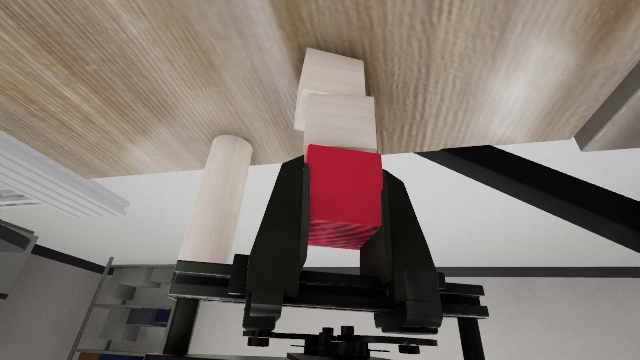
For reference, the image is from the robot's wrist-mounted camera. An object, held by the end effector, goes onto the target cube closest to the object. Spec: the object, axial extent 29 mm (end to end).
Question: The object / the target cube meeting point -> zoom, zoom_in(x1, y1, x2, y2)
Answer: zoom_in(240, 70, 410, 240)
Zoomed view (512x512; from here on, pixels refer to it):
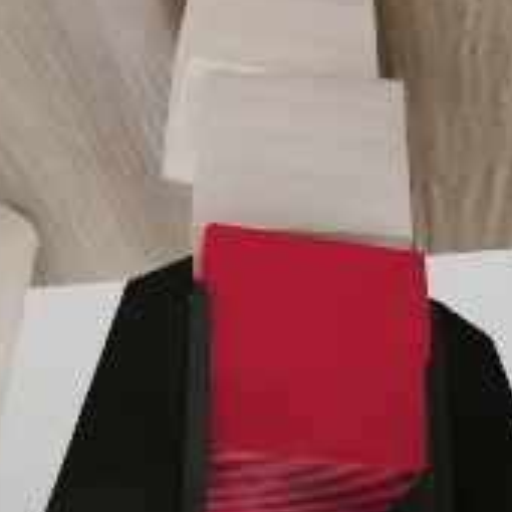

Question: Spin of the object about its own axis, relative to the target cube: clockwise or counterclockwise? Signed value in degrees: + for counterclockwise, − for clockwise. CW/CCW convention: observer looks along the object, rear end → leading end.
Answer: -10

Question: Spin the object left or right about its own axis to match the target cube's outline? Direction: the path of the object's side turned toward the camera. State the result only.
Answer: left

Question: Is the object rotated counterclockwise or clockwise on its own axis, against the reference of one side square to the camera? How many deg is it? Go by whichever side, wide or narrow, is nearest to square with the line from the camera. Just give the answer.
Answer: clockwise, 13°

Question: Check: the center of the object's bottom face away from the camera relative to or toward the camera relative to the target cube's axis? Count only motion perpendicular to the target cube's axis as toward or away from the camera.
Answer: toward
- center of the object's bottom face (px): x=292, y=296
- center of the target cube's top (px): x=294, y=292
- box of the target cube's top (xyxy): [188, 226, 414, 347]
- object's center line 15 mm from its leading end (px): x=291, y=394
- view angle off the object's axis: 58°
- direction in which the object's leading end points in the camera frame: [0.04, -0.87, 0.49]
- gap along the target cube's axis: 4.5 mm
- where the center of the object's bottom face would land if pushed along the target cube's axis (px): x=293, y=269
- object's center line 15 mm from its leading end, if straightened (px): x=290, y=393
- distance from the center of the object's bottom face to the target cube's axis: 5.9 mm
